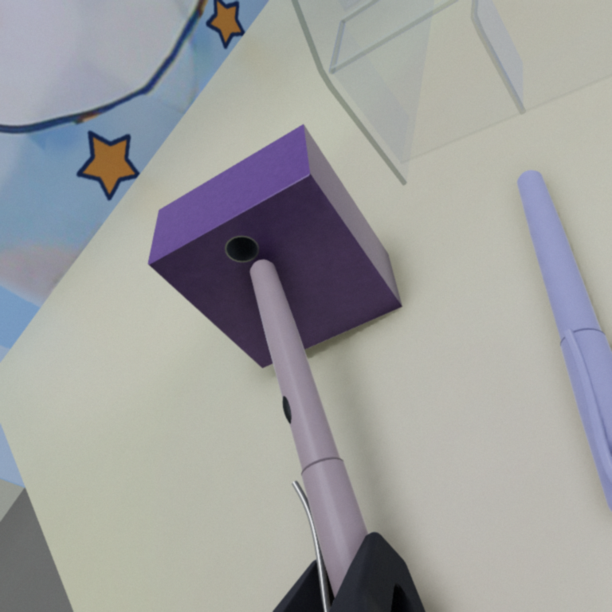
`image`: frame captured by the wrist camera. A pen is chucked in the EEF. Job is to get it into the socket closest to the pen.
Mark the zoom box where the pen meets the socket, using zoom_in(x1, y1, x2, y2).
zoom_in(180, 200, 320, 340)
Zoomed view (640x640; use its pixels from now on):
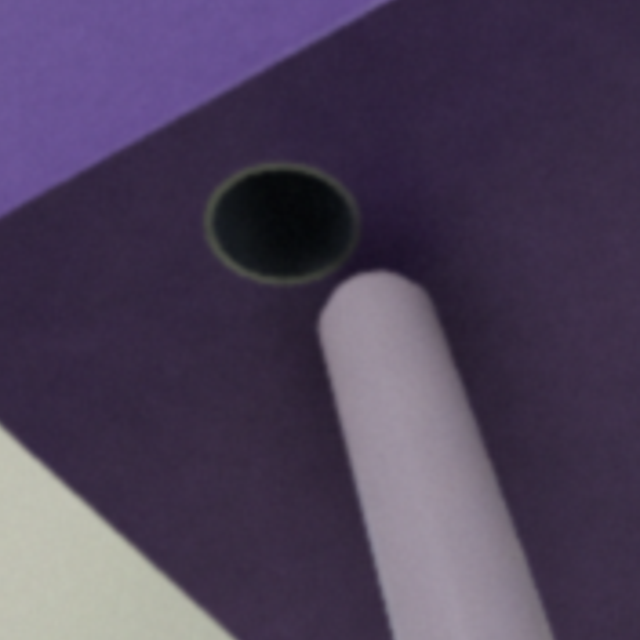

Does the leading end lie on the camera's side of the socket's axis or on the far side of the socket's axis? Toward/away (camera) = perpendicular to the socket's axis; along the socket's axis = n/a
far side

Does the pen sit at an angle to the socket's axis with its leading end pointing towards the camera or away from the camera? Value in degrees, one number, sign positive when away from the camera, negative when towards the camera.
-5

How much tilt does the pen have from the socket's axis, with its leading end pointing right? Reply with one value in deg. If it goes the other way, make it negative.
-12

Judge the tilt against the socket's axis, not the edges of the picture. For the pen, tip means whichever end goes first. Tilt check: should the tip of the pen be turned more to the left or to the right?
right

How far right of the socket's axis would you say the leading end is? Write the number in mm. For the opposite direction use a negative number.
7.5

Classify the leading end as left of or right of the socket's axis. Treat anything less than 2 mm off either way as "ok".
right
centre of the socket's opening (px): (282, 224)
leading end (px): (371, 302)
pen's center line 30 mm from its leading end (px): (453, 574)
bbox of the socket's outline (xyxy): [211, 169, 353, 278]
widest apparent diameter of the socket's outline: 142 px
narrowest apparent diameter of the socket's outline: 109 px
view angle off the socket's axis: 39 deg
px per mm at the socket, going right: 11.9
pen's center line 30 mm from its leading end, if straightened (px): (374, 557)
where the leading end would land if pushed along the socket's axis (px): (370, 279)
